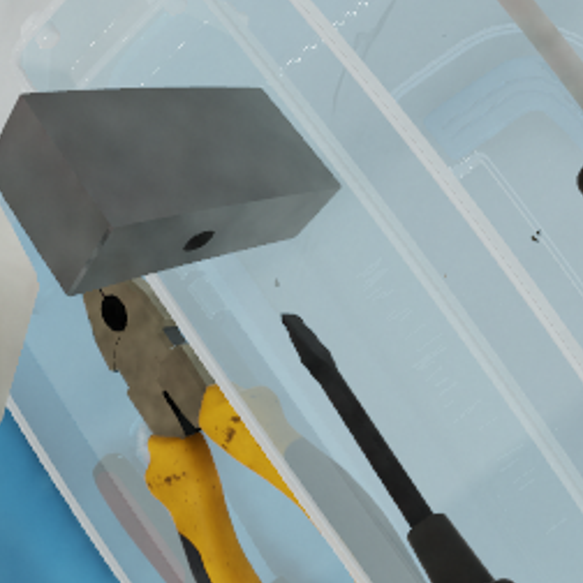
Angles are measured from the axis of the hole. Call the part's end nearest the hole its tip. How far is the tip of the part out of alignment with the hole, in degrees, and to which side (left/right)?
3 degrees, right
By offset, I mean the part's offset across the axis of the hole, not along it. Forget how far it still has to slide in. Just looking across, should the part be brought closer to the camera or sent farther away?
closer
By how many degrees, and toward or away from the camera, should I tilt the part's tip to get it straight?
22 degrees, toward the camera.
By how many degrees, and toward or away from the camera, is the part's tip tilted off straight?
22 degrees, away from the camera.
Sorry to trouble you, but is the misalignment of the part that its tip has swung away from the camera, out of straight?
Yes
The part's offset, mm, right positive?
5.1 mm
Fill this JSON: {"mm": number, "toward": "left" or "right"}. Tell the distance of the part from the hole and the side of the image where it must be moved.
{"mm": 5.1, "toward": "left"}
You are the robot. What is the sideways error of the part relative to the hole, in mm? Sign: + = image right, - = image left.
+5.1 mm
